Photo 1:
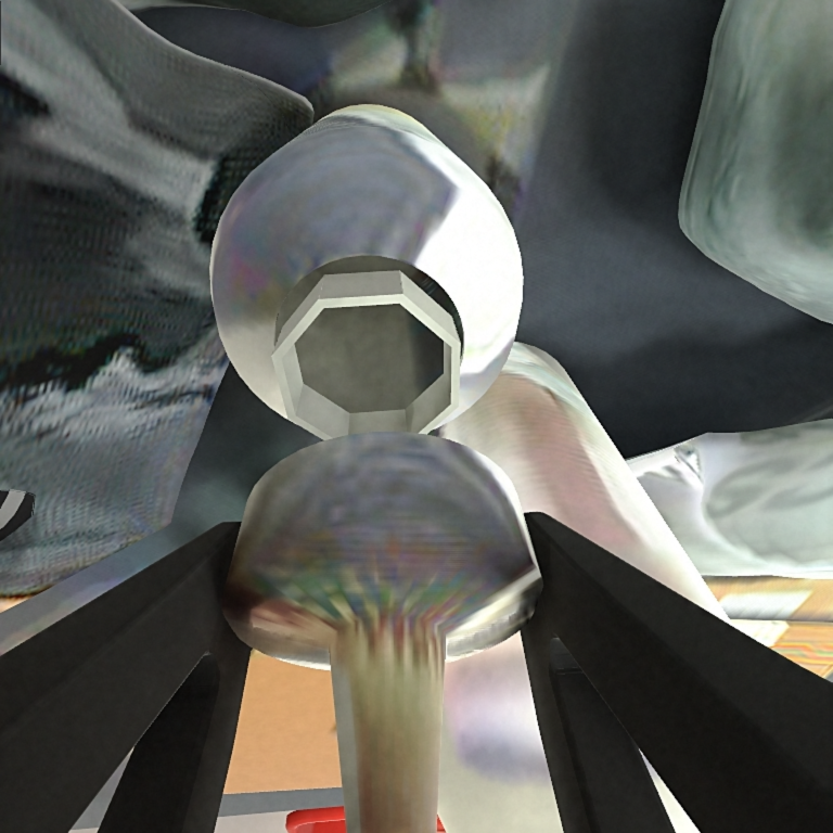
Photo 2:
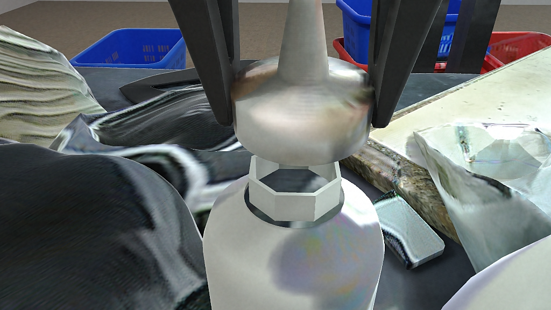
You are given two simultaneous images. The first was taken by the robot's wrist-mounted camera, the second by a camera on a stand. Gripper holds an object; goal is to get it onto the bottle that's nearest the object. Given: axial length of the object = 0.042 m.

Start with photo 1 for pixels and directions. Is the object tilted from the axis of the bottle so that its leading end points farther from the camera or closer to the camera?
Closer

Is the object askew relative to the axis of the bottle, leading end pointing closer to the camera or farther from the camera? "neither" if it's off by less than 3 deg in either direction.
Closer

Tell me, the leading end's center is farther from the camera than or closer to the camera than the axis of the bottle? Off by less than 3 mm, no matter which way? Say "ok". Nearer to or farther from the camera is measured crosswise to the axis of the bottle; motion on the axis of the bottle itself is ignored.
Farther

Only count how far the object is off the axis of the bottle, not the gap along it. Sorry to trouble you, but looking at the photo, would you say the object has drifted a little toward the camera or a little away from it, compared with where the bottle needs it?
away
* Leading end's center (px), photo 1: (385, 523)
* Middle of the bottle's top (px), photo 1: (370, 382)
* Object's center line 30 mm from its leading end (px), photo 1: (391, 805)
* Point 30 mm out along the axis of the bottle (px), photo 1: (366, 529)
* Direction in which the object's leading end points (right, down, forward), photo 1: [-0.07, -0.67, 0.74]
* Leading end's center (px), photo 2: (301, 125)
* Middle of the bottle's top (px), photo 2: (294, 166)
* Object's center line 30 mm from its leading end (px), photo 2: (304, 16)
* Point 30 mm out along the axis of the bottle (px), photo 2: (296, 80)
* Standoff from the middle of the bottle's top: 0.021 m
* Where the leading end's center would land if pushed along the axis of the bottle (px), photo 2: (299, 185)
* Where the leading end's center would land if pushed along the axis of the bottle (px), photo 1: (383, 430)

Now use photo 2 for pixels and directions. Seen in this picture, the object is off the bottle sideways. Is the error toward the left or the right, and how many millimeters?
Toward the right, 2 mm

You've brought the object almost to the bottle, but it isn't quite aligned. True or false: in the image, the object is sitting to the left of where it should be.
False

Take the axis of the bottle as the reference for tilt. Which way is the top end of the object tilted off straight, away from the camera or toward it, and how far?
Toward the camera, 5 degrees

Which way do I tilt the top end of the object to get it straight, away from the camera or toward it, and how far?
Away from the camera, 5 degrees
